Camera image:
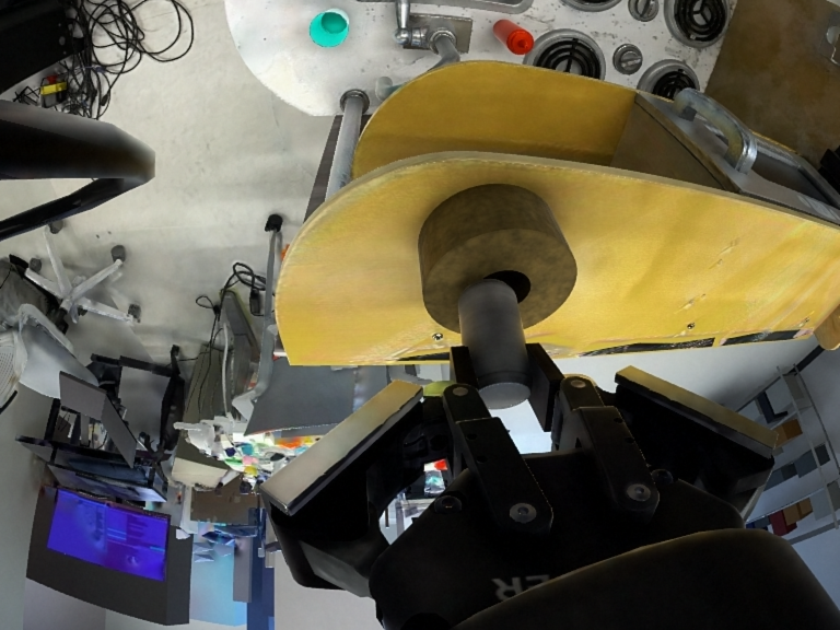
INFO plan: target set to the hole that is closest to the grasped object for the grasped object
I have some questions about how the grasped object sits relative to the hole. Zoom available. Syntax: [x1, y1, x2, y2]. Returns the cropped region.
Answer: [390, 270, 610, 490]
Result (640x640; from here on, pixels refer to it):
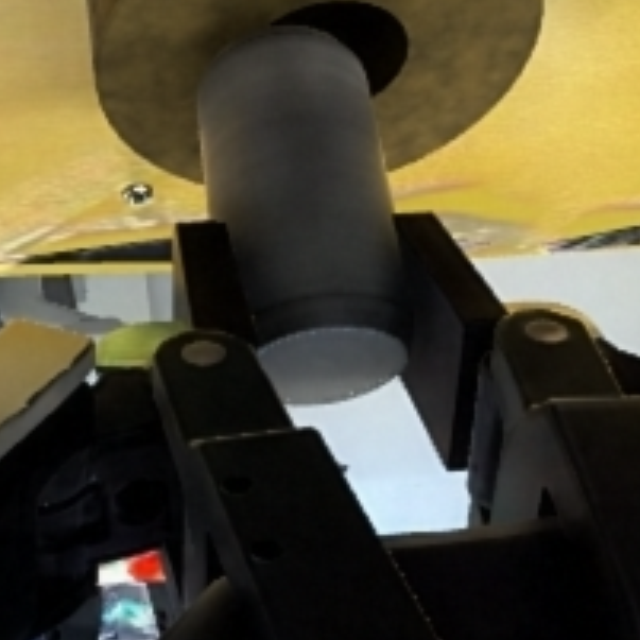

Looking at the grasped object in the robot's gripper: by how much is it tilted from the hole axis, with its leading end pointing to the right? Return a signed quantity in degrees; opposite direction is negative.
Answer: +3
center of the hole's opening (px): (325, 61)
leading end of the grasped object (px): (278, 75)
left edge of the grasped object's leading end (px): (205, 91)
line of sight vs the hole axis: 50°
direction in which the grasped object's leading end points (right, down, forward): [-0.02, -0.77, 0.64]
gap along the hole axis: 2.2 mm
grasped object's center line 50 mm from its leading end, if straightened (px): (338, 346)
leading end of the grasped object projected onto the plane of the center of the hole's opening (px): (276, 65)
